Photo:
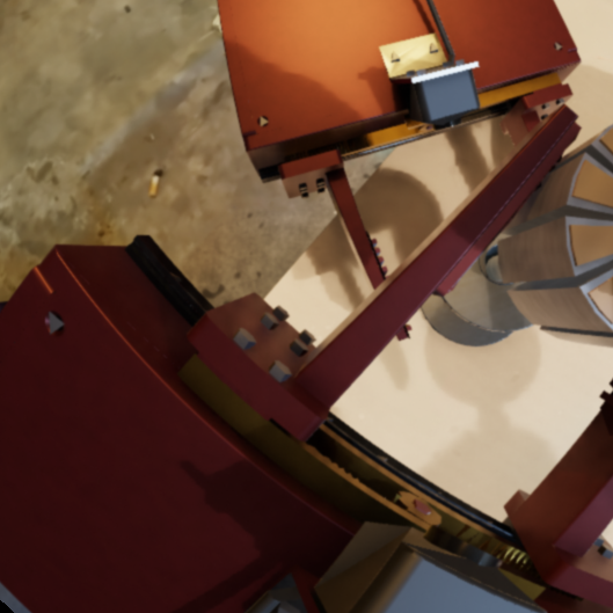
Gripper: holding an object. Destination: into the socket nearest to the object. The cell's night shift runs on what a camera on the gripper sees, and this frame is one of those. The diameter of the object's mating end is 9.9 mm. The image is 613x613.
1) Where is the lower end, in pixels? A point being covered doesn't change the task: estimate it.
[498, 268]
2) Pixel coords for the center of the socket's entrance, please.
[503, 261]
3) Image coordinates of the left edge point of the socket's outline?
[485, 259]
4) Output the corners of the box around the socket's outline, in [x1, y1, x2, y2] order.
[485, 245, 520, 278]
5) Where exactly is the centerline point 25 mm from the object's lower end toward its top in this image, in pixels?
[518, 264]
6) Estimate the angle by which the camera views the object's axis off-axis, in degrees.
16
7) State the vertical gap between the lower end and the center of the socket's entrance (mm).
3
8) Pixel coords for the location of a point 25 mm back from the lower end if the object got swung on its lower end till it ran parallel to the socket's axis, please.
[514, 251]
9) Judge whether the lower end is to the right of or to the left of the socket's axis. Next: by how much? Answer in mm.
3 mm left
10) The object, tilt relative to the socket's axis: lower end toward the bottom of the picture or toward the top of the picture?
Up
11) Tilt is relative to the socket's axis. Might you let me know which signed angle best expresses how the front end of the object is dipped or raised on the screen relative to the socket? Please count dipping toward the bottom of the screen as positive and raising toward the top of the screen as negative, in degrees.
-10°
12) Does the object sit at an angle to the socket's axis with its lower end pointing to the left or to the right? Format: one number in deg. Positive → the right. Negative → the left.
-4
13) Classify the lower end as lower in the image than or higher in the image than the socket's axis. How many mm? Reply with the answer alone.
4 mm lower
